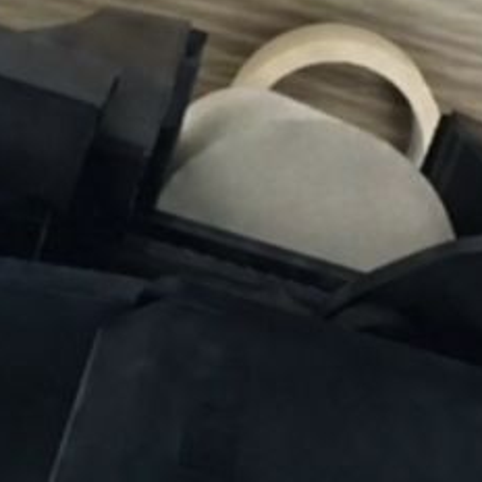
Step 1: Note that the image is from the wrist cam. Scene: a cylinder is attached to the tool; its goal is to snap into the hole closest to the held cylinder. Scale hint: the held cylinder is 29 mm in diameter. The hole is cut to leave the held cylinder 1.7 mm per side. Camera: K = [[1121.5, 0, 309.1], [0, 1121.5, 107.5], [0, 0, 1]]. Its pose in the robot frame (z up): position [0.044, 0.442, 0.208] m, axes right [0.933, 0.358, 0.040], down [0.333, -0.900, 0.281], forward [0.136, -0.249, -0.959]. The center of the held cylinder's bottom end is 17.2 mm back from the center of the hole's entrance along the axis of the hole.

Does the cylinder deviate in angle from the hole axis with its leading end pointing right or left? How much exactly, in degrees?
5 degrees left
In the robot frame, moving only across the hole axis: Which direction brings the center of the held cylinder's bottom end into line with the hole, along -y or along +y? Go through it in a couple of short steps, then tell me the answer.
Move right ≈ 15.6 mm, along [0.91, 0.42, 0.00]
Move to the far side ≈ 2.7 mm, along [0.42, -0.91, 0.00]
y: 15.6 × 0.42 + 2.7 × -0.91 = 4.1 mm
Answer: +y
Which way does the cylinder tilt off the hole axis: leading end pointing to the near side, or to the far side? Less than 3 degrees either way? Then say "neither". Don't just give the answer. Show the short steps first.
If it were straight, the cylinder would be seen about 20° from end-on
It's seen about 7° from end-on
Its tail end leans 20 - 7 = 13° to the near side, so its leading end points to the far side
Answer: Far side
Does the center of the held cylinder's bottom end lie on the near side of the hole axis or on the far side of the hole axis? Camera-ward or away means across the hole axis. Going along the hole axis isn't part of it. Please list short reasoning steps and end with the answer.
Leading end at [244, 173], hole at [333, 149]
Gap along the axis ≈ 17.2 mm
Pushed straight in, it lands at [246, 141]
Its miss has a component of 14.1 px to the near side
Scale that way ≈ 5.24 px/mm
Offset = 14.1 / 5.24 = 2.7 mm
Answer: Near side
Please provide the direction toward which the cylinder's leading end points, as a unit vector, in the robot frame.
[0.02, -0.24, -0.97]
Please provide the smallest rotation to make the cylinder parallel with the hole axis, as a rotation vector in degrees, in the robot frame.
[14, 1, 0]
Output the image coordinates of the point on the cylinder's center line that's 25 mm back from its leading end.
[253, 192]
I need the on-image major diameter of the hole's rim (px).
180
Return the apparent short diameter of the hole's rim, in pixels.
169
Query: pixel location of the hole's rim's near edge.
[327, 61]
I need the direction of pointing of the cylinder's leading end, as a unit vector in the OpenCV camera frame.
[-0.11, -0.05, 0.99]
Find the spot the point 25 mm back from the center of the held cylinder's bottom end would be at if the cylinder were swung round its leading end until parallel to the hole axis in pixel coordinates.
[241, 232]
